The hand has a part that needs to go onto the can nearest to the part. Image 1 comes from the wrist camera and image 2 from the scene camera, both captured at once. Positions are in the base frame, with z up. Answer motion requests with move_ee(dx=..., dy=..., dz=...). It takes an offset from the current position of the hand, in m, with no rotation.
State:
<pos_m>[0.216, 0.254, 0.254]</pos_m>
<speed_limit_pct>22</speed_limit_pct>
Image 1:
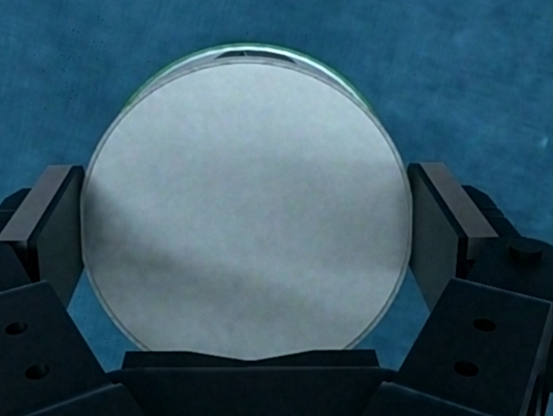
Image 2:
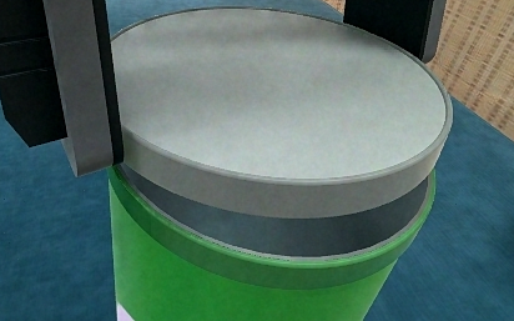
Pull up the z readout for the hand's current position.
0.254 m
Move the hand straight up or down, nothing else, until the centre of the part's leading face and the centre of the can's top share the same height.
move_ee(dx=0.000, dy=0.000, dz=-0.005)
